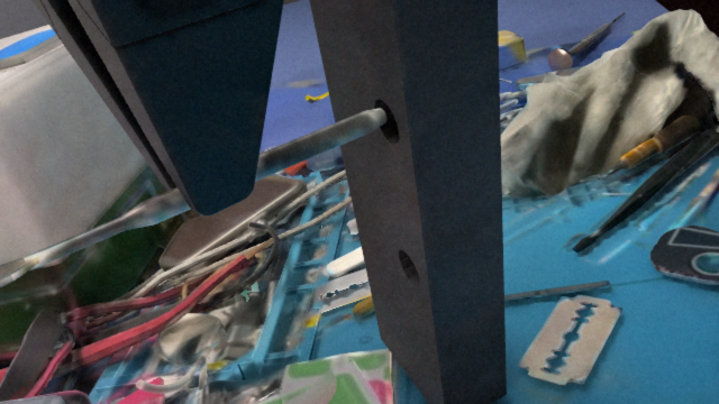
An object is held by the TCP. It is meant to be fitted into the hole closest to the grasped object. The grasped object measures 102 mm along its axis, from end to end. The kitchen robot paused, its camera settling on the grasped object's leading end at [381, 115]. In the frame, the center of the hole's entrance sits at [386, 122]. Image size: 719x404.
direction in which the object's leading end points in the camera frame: [0.78, -0.41, 0.47]
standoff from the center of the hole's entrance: 1.0 mm
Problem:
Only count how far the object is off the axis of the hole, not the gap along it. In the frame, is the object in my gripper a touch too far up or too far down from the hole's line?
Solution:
up
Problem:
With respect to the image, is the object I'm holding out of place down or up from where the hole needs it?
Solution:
up
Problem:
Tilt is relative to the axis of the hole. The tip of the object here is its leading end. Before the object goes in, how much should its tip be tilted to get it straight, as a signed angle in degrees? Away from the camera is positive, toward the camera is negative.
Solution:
-12°
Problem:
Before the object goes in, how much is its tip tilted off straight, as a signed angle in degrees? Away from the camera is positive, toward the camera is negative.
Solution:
+12°
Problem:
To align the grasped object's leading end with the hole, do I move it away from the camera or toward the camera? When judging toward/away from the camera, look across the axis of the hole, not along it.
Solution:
away
